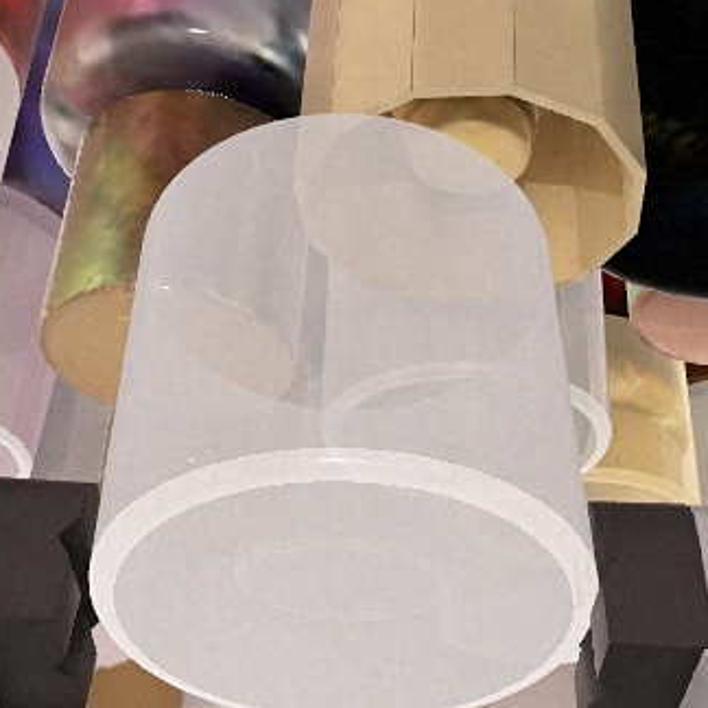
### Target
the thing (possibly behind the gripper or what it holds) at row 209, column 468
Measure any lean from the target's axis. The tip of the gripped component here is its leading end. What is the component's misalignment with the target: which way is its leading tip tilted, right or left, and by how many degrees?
Left, 2 degrees
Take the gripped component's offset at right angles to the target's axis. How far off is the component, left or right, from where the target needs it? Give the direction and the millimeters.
15 mm left
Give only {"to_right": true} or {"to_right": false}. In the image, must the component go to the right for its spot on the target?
{"to_right": true}
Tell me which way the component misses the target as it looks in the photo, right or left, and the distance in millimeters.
Left, 15 millimeters
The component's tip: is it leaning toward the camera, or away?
away
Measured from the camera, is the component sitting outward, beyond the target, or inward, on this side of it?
Outward
